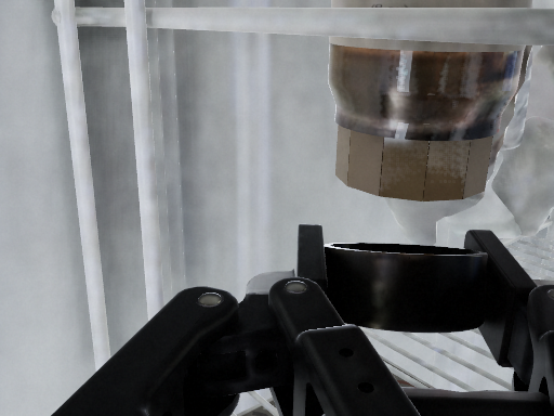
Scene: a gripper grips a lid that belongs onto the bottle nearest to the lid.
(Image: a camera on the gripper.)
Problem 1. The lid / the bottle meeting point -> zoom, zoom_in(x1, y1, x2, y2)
zoom_in(240, 110, 520, 390)
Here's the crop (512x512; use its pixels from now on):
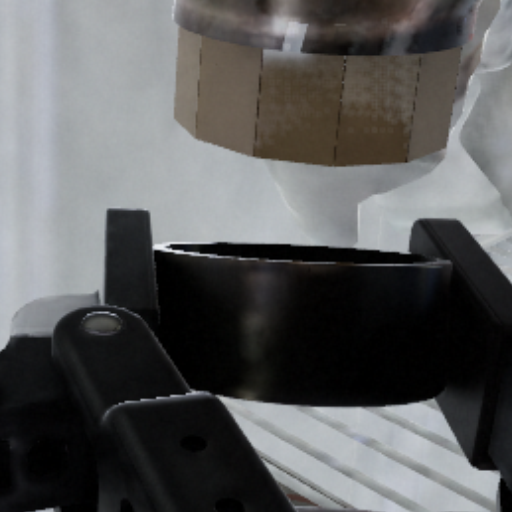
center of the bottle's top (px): (308, 124)
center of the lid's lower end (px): (296, 252)
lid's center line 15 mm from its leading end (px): (293, 352)
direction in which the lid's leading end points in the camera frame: [0.04, -1.00, 0.00]
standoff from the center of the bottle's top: 20 mm
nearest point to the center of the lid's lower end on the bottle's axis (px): (296, 251)
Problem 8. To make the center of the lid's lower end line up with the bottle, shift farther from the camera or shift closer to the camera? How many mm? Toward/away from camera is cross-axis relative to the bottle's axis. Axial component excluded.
0 mm
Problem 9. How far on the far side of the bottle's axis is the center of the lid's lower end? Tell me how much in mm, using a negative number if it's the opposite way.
0
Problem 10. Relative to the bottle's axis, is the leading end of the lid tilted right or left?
left
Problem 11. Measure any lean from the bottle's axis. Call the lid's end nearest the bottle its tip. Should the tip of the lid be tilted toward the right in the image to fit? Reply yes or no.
yes
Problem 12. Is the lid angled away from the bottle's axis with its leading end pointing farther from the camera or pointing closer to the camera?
farther
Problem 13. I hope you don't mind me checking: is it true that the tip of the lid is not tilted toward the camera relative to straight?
Yes
